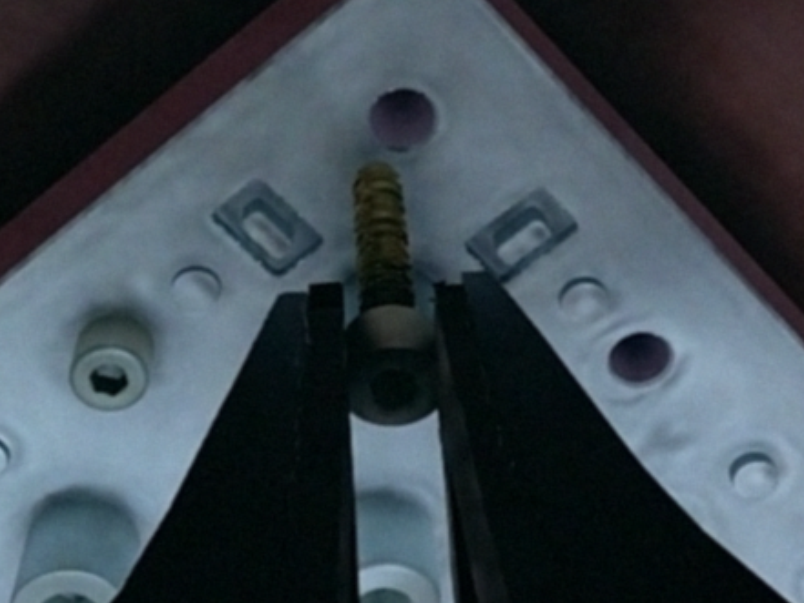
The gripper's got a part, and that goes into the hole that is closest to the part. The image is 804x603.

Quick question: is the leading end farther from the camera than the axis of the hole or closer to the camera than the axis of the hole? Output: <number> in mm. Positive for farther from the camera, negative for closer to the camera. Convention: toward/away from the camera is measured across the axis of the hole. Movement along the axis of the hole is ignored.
4.5
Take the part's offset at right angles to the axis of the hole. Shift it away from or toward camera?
Toward
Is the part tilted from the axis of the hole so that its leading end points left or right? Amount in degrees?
1.1° right
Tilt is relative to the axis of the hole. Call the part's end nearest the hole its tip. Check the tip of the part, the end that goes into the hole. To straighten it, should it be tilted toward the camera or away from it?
Away from it
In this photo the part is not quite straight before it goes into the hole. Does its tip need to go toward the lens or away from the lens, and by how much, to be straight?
Away from the lens, 3.9°
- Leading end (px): (375, 175)
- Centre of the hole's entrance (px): (402, 120)
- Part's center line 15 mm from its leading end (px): (385, 293)
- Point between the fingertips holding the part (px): (391, 347)
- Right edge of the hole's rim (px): (435, 115)
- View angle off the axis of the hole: 33.1°
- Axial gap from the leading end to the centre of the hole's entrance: 1.9 mm
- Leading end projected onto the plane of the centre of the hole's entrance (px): (374, 163)
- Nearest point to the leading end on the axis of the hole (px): (404, 131)
